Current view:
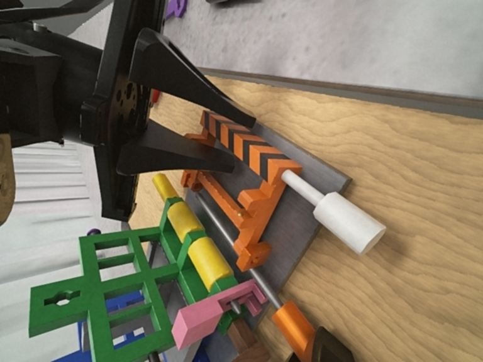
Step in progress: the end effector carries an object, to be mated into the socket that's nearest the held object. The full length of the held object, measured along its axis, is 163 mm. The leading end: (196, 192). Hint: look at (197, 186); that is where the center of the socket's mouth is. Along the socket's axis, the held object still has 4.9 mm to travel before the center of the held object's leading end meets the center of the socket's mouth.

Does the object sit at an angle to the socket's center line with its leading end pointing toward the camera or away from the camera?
Toward
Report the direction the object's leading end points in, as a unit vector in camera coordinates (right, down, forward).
[-0.57, -0.61, 0.55]
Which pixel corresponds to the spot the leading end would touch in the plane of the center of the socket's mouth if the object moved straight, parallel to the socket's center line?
(193, 189)
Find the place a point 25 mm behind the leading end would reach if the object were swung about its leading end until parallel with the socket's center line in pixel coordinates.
(208, 209)
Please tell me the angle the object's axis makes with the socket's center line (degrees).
6
